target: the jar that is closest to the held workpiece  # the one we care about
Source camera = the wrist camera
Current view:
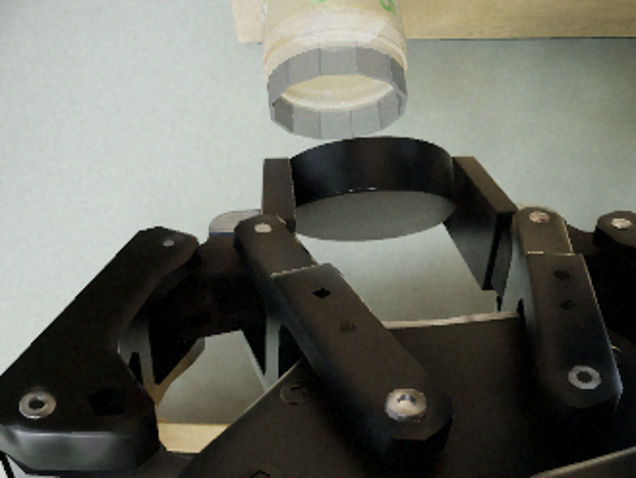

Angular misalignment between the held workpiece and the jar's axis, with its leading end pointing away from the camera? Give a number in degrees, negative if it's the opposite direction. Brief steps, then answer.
If it were straight, the held workpiece would be seen about 67° from end-on
It's seen about 69° from end-on
Its tail end leans 69 - 67 = 2° away from the camera, so its leading end points toward the camera
So: -2
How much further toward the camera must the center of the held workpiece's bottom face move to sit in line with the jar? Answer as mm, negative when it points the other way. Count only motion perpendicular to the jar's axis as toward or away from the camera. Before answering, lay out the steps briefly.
Leading end at (366, 171), jar at (338, 109)
Gap along the axis ≈ 22.2 mm
Pushed straight on, it lands at (361, 103)
Its miss has a component of 3.7 px toward the camera
Scale that way ≈ 1.62 px/mm
Offset = 3.7 / 1.62 = 2.3 mm
So: -2.3
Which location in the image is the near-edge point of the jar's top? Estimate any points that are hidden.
(334, 71)
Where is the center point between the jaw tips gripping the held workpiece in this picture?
(366, 186)
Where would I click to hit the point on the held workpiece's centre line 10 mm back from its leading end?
(368, 205)
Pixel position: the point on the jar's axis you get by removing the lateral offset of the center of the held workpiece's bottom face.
(341, 176)
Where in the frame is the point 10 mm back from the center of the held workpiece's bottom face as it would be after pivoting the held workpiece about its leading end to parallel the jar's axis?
(368, 204)
